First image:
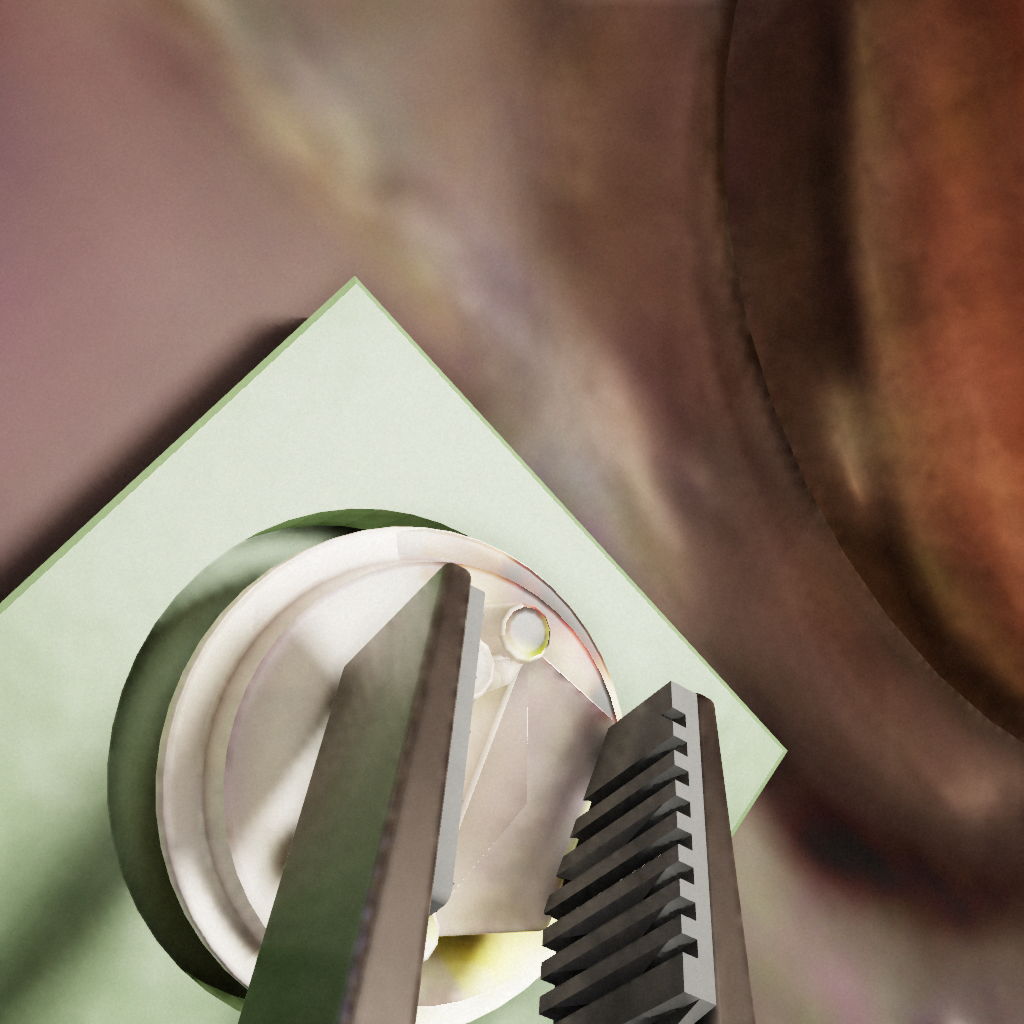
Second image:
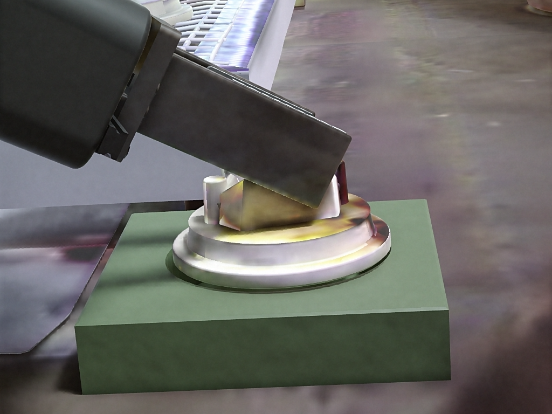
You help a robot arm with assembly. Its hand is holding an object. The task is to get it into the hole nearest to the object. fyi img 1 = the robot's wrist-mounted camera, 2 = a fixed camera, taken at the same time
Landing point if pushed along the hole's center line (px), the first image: (400, 772)
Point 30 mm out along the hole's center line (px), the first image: (467, 771)
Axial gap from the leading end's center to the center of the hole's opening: 1.5 mm
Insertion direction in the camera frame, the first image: [-0.46, 0.15, 0.88]
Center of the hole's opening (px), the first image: (374, 762)
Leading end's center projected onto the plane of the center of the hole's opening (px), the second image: (282, 255)
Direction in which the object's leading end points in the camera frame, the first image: [-0.46, 0.14, 0.88]
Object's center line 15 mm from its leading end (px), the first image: (449, 778)
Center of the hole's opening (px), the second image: (278, 251)
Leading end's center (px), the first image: (404, 772)
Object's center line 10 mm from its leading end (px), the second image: (279, 220)
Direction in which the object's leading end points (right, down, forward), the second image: [0.07, 0.95, 0.29]
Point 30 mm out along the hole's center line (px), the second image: (271, 158)
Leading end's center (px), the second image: (282, 250)
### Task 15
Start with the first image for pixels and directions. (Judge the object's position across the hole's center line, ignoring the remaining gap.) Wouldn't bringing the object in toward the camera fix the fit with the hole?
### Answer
Yes
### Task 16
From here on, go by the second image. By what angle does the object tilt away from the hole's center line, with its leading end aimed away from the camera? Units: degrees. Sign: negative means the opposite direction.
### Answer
0.3
